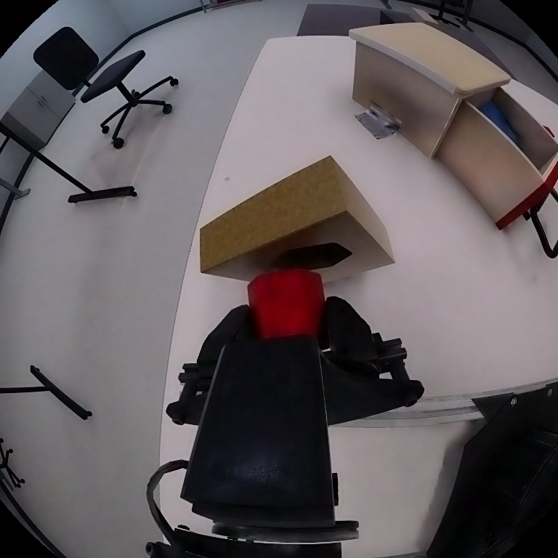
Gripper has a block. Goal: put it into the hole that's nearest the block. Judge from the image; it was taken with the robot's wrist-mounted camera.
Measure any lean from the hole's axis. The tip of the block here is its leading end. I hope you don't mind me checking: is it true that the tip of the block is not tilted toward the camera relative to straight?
No

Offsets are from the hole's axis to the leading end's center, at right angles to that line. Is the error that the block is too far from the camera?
Yes

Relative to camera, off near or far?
Far

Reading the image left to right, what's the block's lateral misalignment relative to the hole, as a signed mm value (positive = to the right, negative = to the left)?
-17.1 mm
